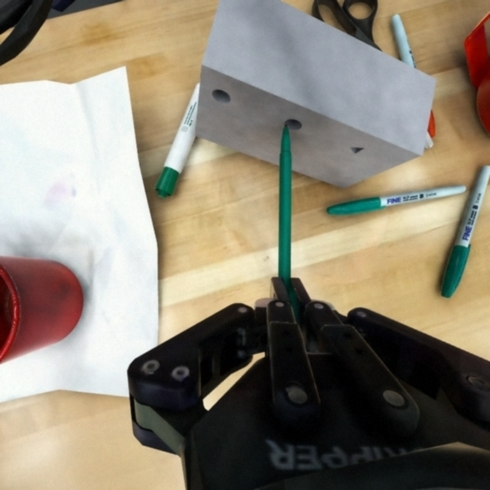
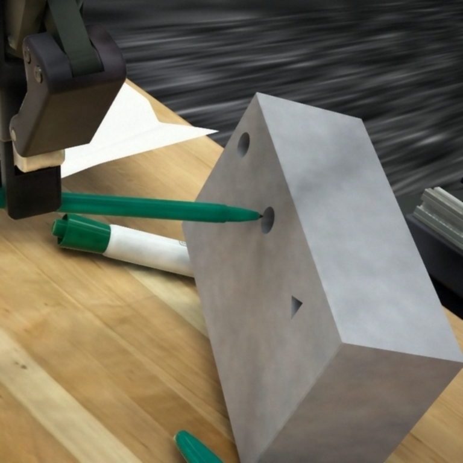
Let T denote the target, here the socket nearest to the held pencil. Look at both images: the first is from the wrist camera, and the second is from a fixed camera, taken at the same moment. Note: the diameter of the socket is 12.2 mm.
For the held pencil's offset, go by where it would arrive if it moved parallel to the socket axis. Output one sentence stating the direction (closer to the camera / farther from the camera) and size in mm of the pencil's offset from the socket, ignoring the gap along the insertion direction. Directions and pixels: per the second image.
The pencil is 4.8 mm farther from the camera.

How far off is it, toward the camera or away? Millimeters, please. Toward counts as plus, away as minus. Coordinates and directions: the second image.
-4.8 mm

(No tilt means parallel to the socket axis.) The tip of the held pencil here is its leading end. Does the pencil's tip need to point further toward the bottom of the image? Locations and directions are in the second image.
Yes

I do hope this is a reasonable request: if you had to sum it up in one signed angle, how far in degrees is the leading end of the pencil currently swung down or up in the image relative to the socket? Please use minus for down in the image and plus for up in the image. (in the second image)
+6°

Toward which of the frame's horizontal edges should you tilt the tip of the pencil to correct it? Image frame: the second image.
Toward the bottom edge

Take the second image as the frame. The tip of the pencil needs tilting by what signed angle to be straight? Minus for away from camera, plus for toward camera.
+11°

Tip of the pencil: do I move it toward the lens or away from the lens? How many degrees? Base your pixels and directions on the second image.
Toward the lens, 11°

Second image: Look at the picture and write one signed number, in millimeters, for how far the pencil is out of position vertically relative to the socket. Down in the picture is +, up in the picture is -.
-1.3 mm

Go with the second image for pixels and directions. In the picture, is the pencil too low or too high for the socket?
It's too high in the picture.
